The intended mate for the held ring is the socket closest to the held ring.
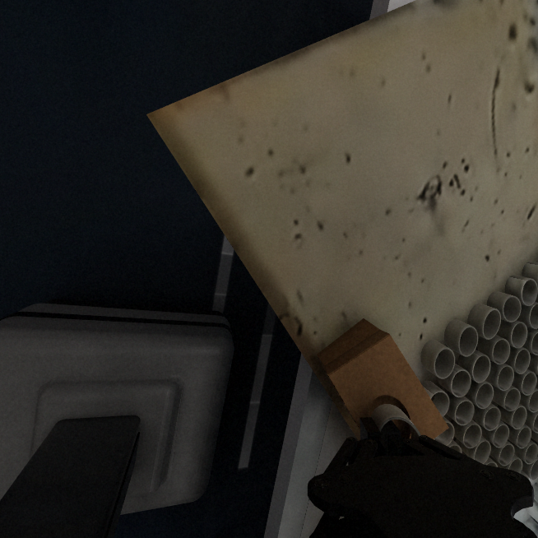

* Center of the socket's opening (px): x=389, y=421
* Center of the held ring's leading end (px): x=391, y=430
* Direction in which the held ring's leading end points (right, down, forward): [-0.03, 0.13, 0.99]
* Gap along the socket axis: 0.9 cm
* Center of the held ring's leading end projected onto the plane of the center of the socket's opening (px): x=386, y=423
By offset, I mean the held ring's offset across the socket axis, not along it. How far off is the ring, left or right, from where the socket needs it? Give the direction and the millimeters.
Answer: 2 mm left
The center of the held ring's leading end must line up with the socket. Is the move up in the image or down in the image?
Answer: Up
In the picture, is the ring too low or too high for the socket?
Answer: It's too low in the picture.
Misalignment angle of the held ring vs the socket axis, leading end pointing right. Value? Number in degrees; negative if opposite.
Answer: -1
